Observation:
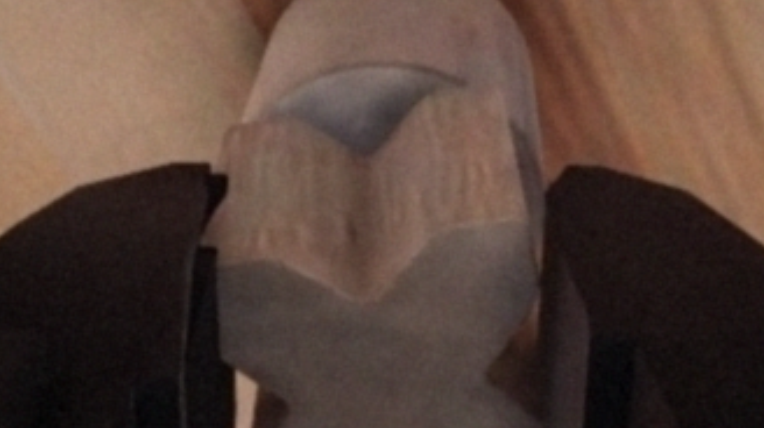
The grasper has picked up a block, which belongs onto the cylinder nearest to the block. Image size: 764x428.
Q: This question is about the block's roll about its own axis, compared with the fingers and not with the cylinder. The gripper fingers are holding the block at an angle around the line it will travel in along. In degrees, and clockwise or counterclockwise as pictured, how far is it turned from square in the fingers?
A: 11 degrees, counterclockwise

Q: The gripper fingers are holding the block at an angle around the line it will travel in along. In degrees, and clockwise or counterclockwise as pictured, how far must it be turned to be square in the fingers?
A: 11 degrees, clockwise

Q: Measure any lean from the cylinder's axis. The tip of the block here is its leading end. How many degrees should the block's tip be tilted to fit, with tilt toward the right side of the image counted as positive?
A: 3°
